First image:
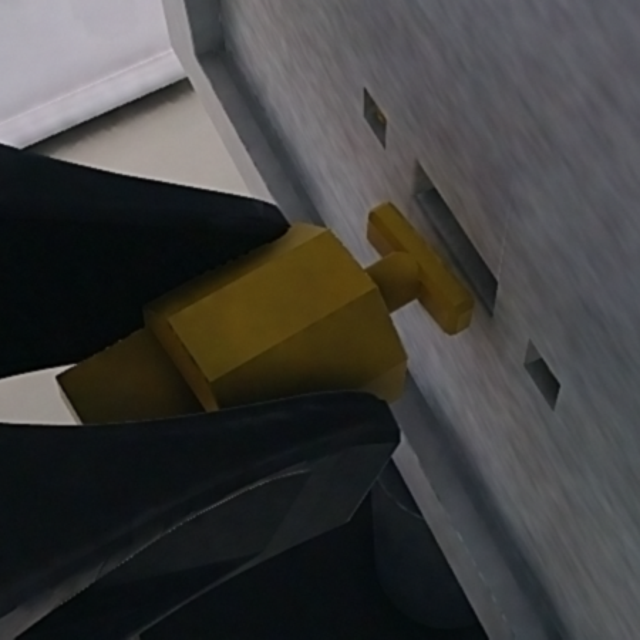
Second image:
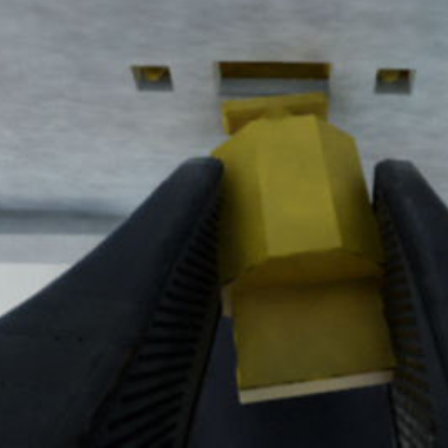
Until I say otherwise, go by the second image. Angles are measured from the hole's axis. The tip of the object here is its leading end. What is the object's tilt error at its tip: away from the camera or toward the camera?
The tip is off by 2.0° away from the camera.

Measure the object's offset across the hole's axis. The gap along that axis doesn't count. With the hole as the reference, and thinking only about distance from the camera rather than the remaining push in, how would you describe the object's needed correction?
Closer to the camera

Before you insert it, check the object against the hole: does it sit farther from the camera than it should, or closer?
Farther

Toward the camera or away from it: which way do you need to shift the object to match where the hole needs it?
Toward

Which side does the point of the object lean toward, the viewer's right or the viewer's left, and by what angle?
The viewer's left, 9.0°
